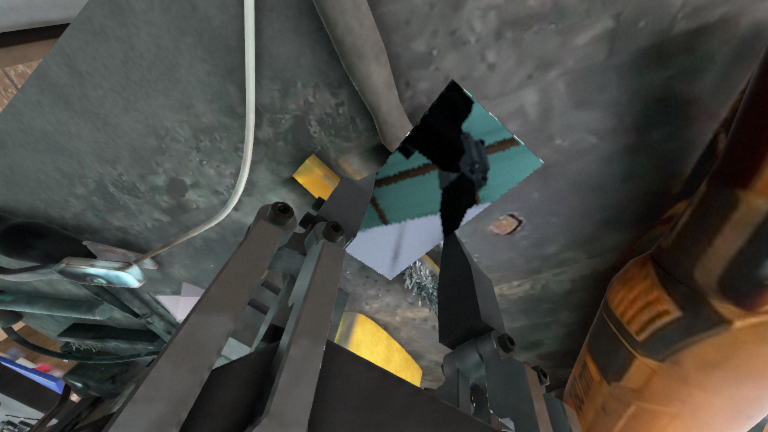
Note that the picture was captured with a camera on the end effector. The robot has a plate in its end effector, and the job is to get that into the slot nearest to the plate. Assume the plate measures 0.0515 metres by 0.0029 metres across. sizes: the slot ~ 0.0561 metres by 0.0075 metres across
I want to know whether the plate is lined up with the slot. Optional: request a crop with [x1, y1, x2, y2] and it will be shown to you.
[100, 0, 510, 410]
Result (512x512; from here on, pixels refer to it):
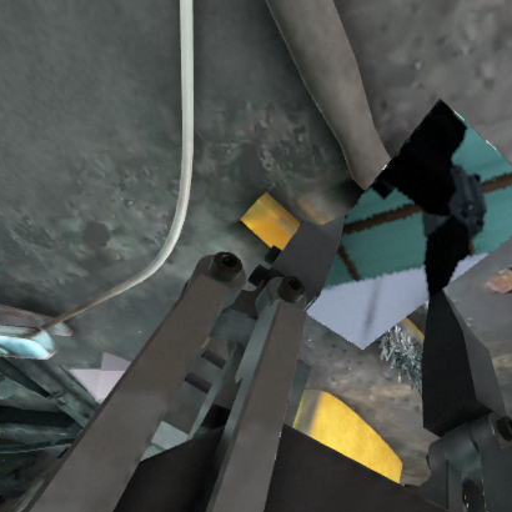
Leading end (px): [323, 322]
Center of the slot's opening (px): [222, 396]
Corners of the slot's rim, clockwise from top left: [190, 370], [258, 412], [253, 421], [183, 380]
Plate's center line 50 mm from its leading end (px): [384, 264]
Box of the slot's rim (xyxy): [183, 370, 258, 421]
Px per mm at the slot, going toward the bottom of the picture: 1.5
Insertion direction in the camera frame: [-0.67, 0.57, 0.48]
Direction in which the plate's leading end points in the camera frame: [-0.57, 0.59, 0.57]
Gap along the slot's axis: 109.8 mm
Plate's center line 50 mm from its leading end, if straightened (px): [394, 267]
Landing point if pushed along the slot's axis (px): [224, 400]
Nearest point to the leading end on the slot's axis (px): [320, 318]

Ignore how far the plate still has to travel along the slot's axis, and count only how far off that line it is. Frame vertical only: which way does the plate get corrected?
Toward the top

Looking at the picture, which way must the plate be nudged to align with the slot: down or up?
Up

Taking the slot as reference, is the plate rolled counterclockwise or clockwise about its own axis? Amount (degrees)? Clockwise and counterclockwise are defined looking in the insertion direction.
0°

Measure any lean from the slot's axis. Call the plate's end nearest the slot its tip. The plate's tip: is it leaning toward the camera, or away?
away
